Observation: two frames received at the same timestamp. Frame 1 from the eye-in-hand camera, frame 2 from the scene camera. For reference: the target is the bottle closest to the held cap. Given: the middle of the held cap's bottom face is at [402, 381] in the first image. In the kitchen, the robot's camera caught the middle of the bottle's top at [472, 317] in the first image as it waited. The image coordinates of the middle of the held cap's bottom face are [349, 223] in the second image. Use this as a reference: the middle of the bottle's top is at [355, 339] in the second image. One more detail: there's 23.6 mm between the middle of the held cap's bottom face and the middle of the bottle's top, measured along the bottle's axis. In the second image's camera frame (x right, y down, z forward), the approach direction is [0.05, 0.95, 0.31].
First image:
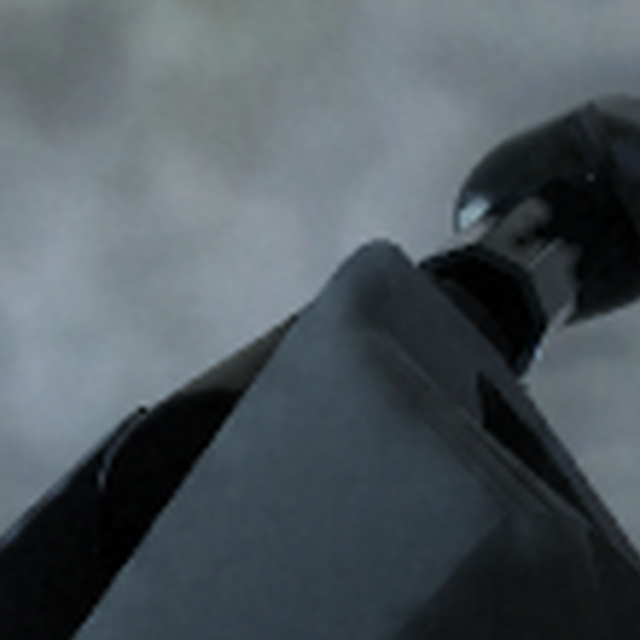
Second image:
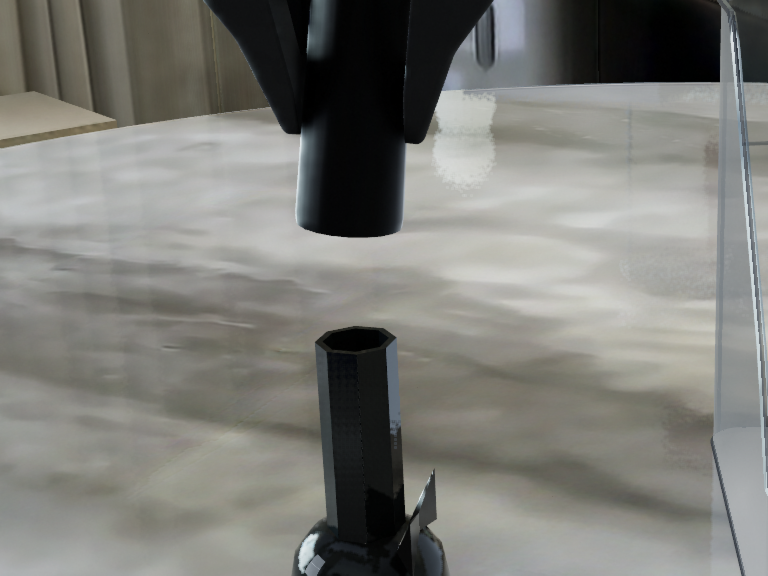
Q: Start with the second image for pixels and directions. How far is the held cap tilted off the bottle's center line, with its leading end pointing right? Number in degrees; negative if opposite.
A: -6
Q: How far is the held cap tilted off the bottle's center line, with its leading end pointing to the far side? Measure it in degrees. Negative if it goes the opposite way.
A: -1
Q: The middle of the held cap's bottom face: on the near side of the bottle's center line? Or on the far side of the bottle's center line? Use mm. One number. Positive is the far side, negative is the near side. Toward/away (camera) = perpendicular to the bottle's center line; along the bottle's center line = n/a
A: +0.2
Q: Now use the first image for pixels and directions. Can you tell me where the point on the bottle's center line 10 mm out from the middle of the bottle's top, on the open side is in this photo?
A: [445, 343]
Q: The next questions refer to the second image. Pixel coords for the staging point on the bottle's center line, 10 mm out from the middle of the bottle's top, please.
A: [352, 291]
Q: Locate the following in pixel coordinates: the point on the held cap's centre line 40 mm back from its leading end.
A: [360, 12]
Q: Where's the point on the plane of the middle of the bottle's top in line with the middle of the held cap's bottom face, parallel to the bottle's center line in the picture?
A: [356, 339]
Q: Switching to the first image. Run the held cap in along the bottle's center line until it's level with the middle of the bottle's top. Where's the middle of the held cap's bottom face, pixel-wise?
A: [472, 315]
